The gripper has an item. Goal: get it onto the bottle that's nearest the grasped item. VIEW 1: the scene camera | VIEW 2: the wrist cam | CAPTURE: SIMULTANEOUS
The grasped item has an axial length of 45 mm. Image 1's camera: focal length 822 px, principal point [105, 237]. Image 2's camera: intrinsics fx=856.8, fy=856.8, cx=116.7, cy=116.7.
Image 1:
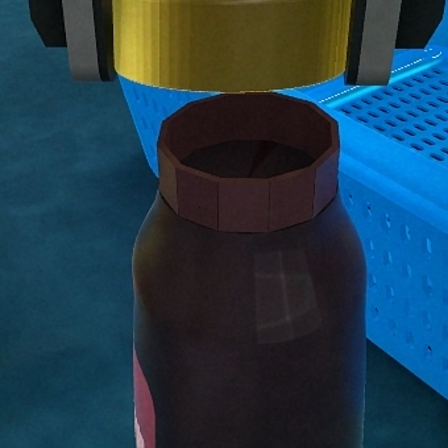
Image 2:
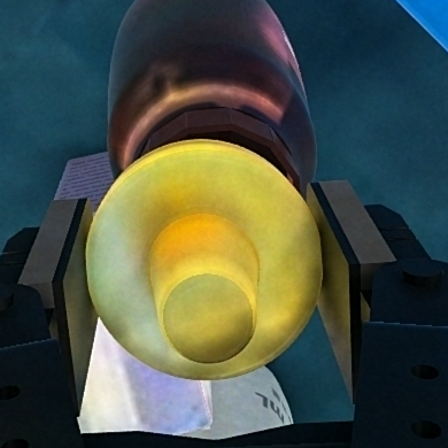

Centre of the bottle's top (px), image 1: [247, 133]
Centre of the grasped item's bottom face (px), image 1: [228, 65]
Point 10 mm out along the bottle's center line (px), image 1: [248, 85]
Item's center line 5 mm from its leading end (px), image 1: [228, 36]
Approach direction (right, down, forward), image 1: [0.10, 0.79, 0.60]
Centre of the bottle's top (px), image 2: [216, 204]
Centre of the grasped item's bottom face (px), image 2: [201, 247]
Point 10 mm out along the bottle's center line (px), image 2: [218, 225]
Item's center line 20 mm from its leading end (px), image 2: [203, 273]
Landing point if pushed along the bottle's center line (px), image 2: [200, 214]
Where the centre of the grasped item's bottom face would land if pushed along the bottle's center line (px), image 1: [228, 138]
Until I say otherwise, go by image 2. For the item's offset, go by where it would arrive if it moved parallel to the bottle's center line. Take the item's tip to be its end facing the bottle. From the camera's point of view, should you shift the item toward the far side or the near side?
The near side
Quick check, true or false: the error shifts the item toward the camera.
False
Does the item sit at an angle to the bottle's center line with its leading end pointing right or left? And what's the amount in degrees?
1 degree left
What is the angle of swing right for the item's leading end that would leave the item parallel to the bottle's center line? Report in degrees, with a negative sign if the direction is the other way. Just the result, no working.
1
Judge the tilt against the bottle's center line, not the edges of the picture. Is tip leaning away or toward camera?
away
